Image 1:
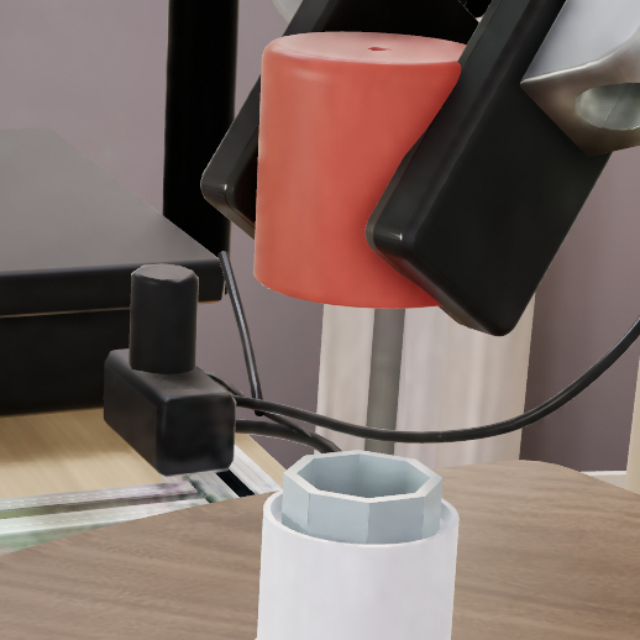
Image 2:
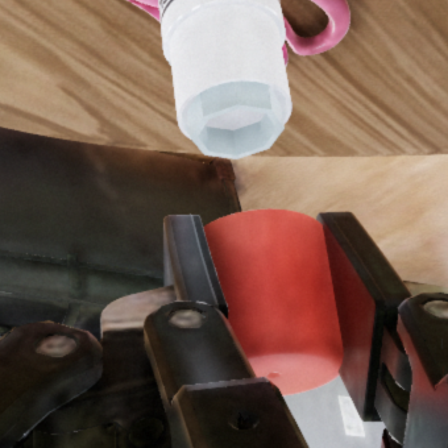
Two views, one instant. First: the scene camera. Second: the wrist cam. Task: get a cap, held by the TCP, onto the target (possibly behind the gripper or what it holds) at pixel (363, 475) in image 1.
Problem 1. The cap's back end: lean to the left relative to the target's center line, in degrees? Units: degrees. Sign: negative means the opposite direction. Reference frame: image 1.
1

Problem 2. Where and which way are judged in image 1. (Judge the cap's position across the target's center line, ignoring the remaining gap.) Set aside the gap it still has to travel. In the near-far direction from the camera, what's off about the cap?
It's too near the camera.

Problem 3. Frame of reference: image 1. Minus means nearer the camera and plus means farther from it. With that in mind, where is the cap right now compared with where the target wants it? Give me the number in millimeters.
-2 mm

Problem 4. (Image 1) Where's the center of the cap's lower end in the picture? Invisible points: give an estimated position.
(369, 279)

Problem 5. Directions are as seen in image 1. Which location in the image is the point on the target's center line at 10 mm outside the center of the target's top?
(368, 395)

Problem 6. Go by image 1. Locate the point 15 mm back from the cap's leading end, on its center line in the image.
(375, 150)

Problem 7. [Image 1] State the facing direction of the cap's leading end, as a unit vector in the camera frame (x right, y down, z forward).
[-0.06, 0.95, 0.32]

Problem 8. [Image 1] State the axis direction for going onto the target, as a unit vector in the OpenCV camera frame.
[-0.07, 0.94, 0.32]

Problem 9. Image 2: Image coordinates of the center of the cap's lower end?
(256, 243)

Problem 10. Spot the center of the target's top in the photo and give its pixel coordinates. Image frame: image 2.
(237, 133)

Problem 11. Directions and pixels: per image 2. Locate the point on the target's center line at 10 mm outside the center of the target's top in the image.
(242, 174)

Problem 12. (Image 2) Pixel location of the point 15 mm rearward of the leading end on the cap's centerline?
(265, 315)

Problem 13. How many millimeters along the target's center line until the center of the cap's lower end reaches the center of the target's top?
24 mm

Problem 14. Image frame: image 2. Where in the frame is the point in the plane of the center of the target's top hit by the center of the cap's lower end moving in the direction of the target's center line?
(241, 138)

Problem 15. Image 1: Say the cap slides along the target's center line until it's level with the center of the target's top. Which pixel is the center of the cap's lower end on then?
(357, 480)

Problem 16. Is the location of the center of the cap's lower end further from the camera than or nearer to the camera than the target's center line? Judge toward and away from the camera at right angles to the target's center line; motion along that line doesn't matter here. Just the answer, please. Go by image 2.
further

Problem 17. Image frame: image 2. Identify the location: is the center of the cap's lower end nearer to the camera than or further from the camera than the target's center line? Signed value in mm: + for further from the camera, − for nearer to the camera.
2
